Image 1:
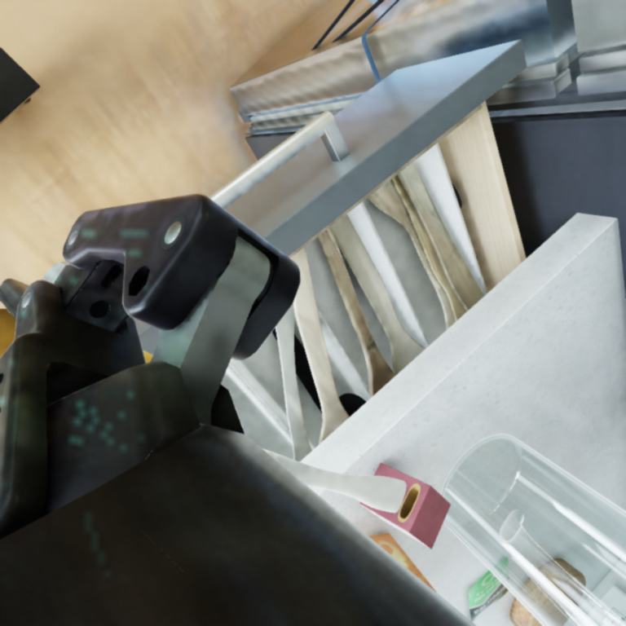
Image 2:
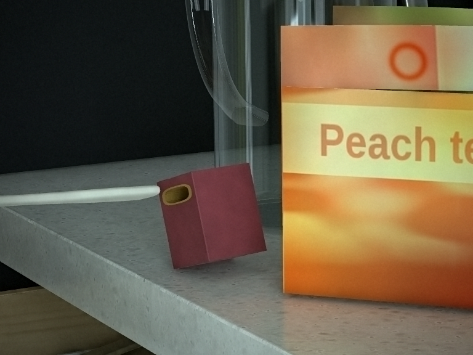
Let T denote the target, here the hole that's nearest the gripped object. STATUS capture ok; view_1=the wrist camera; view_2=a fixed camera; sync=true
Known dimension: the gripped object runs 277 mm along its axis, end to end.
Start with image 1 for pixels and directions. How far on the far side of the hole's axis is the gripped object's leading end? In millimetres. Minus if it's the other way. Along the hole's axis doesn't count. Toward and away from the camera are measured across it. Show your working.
Image 1: leading end at x=401, y=497, hole at x=409, y=502
Image 2: leading end at x=148, y=192, hole at x=176, y=194
Let g be the gap along the axis, d the offset away from image 1's camera, and s the offset downward in image 1
s ≈ 0.7 mm
In image 1 it looks 6.4 mm out along the axis: 0.53 g + 0.85 d = 6.4
In image 2 it looks 14.6 mm out along the axis: 0.84 g + 0.06 d - 0.54 s = 14.6
Solving: g = 18.1 mm, d = -3.8 mm
Answer: -3.8

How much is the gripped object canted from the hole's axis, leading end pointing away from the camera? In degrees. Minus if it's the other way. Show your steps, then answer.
Leading end at x=401, y=497
50 mm back along its center line: x=360, y=488
If it were straight, that would be at x=365, y=467
The difference has a component of 6.3 px closer to the camera
At about 1.32 px/mm, that's 6.3 / 1.32 = 4.8 mm
Its tail end leans asin(4.8 / 50) = 6° that way, so its leading end points farther from the camera
Answer: +6

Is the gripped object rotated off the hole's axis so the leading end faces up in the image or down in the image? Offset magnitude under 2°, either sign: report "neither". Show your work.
Leading end at x=401, y=497
50 mm back along its center line: x=360, y=488
If it were straight, that would be at x=365, y=467
The difference has a component of 19.0 px down in the image
At about 1.62 px/mm, that's 19.0 / 1.62 = 11.7 mm
Its tail end leans asin(11.7 / 50) = 14° that way, so its leading end points up in the image
Answer: up

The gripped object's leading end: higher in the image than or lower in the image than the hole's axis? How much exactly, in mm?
0.7 mm lower

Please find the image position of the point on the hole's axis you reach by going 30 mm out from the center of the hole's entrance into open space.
x=390, y=486

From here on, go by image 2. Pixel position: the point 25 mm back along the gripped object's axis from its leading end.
x=114, y=194

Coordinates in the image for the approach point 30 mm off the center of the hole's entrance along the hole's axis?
x=129, y=202

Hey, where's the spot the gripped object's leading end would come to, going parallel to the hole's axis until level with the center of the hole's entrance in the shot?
x=176, y=188

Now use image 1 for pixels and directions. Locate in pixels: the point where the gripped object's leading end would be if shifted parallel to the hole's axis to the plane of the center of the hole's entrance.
x=412, y=506

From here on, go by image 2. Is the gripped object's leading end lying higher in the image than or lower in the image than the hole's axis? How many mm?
3.5 mm higher

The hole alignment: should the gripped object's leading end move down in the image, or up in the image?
down
